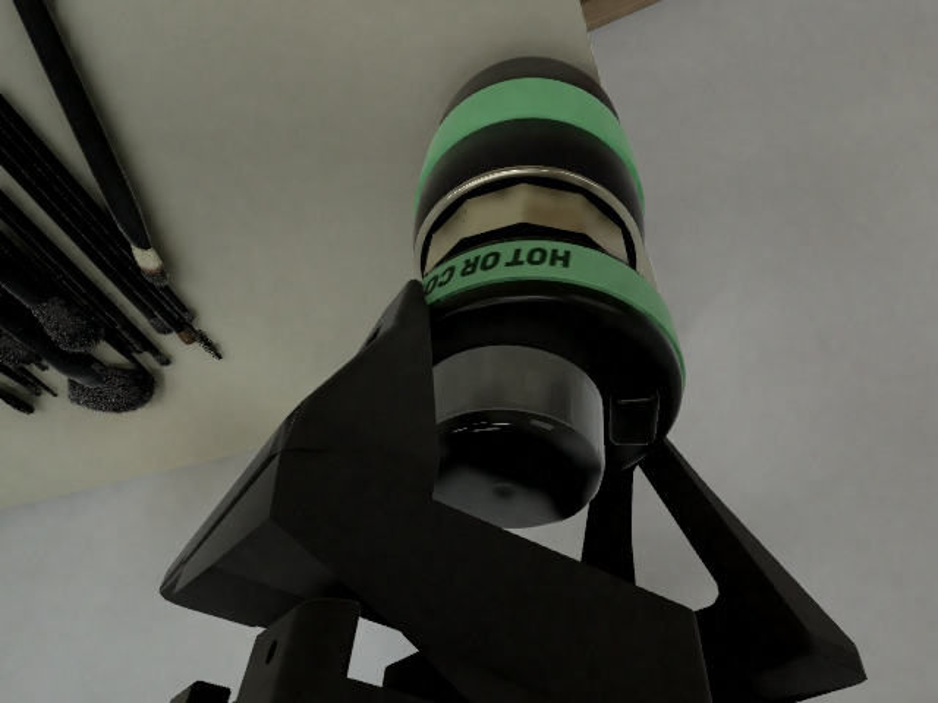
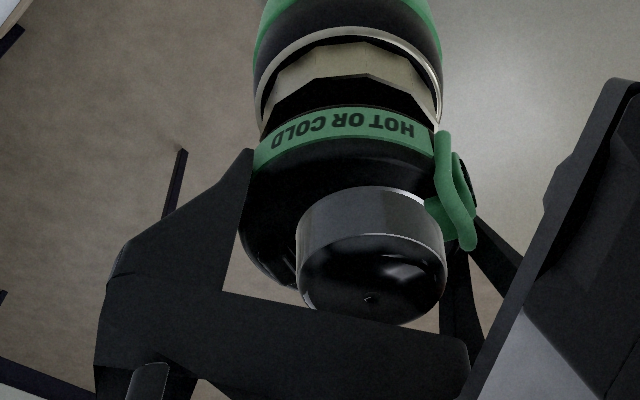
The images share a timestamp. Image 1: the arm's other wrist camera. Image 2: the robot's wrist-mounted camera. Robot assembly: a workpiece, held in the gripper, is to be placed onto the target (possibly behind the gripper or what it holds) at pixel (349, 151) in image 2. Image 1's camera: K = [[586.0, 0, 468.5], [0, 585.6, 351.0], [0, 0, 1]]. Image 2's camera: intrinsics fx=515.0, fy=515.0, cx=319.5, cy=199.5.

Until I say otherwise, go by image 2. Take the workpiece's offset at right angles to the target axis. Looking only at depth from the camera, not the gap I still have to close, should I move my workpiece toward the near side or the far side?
Toward the near side.

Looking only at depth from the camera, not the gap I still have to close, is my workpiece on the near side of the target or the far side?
It's on the far side.
